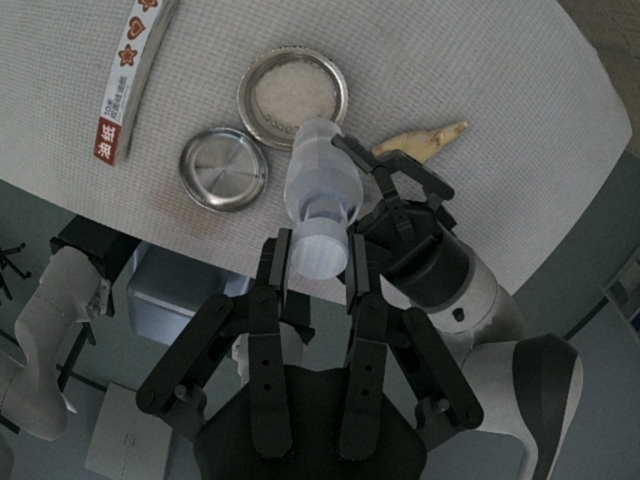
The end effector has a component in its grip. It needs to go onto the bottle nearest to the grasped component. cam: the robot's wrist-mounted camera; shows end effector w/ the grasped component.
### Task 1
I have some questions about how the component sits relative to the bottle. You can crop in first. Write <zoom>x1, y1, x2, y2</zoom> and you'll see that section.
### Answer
<zoom>270, 190, 380, 300</zoom>
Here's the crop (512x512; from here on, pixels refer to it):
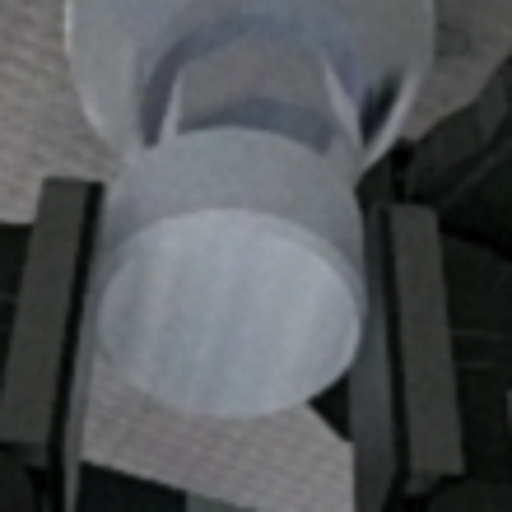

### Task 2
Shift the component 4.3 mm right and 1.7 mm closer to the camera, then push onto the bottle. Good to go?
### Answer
Not yet. Swing the component's rear end 4° right and 2° closer to the camera, pivoting on its leading end. Then make that move, and push it straight on.

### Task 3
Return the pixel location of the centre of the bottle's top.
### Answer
(262, 174)

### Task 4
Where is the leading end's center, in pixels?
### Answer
(232, 233)

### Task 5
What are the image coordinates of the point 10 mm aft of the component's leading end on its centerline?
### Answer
(229, 289)

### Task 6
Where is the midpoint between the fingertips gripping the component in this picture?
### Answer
(230, 286)

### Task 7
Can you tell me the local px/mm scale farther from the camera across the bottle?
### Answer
6.6

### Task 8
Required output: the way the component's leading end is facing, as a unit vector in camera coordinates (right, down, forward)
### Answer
[0.03, -0.63, 0.77]

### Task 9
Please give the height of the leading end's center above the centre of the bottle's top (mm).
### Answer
9.6

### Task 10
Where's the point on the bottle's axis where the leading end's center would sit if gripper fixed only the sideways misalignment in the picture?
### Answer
(267, 219)

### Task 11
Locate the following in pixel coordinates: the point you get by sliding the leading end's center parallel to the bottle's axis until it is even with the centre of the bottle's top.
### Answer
(229, 188)

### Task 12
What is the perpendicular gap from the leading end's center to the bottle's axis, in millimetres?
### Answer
4.6
